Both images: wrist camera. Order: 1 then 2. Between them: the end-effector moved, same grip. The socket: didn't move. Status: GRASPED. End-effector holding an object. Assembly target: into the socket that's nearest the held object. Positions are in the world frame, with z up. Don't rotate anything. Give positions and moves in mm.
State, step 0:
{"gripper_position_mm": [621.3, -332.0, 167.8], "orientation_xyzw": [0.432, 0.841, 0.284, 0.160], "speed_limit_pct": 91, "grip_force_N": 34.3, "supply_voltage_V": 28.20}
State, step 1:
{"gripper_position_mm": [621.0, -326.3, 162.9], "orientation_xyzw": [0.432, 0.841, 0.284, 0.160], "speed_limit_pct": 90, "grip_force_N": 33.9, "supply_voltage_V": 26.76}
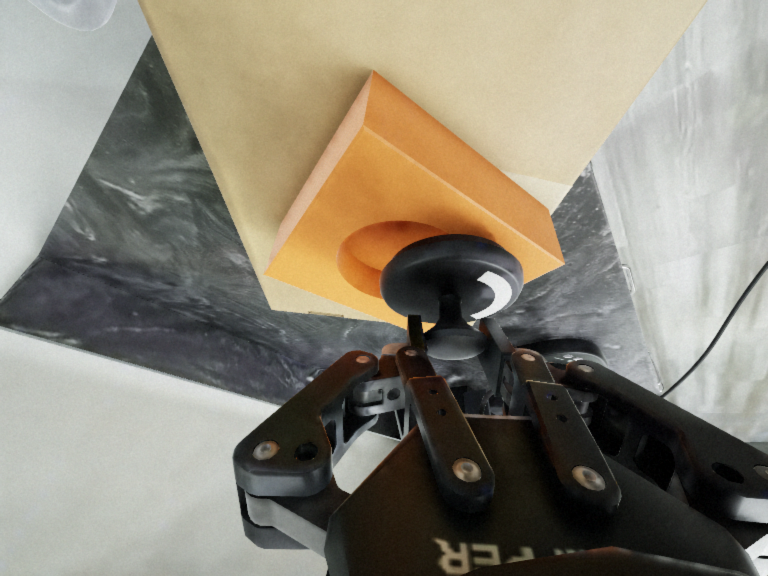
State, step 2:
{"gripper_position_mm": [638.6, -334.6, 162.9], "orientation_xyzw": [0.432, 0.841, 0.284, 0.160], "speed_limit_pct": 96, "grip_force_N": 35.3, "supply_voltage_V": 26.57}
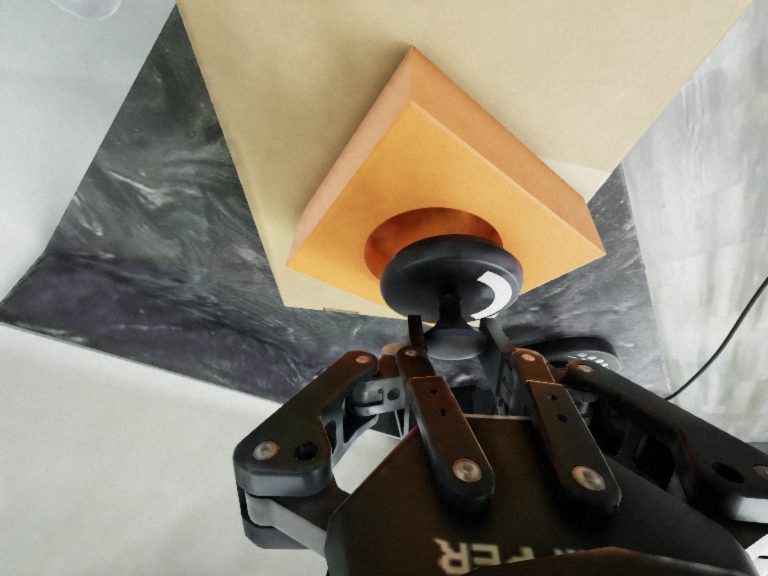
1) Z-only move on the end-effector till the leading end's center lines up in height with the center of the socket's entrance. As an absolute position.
[638.6, -334.6, 156.0]
